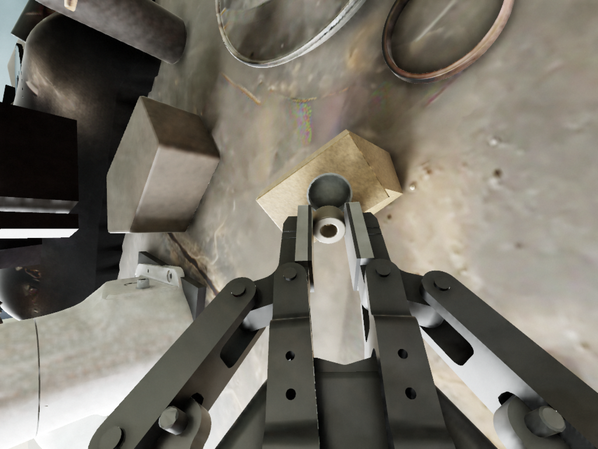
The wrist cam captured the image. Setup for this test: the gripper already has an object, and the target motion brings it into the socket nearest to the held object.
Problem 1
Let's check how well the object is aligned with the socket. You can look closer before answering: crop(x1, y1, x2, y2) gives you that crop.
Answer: crop(260, 130, 400, 270)
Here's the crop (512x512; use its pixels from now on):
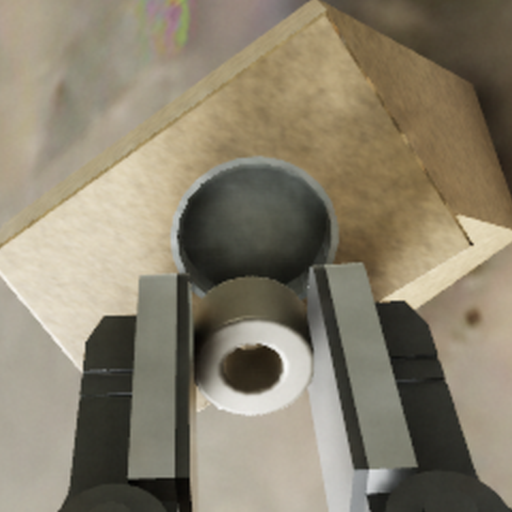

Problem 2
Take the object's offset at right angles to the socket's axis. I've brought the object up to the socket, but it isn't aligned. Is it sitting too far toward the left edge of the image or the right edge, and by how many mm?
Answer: The left edge, 1.9 mm

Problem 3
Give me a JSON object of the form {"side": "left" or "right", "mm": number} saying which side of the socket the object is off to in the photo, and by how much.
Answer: {"side": "left", "mm": 1.9}

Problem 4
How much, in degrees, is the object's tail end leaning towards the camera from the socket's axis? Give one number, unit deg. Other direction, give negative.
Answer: -10

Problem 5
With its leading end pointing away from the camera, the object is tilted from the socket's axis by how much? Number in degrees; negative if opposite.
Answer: -10

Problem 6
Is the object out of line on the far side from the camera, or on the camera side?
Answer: On the far side from the camera, 11.9 mm.

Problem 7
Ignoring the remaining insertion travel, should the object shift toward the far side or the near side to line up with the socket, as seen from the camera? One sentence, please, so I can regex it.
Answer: It should shift toward the near side.
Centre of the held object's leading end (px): (248, 324)
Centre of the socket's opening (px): (254, 239)
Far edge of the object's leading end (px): (253, 370)
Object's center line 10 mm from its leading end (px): (253, 366)
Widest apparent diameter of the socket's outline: 155 px
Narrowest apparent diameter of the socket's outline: 145 px
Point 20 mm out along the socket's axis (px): (260, 292)
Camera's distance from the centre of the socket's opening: 13.9 cm
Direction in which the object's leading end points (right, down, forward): [0.03, -0.59, 0.81]
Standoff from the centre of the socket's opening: 2.9 mm
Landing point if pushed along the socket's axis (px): (248, 316)
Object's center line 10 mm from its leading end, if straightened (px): (251, 355)
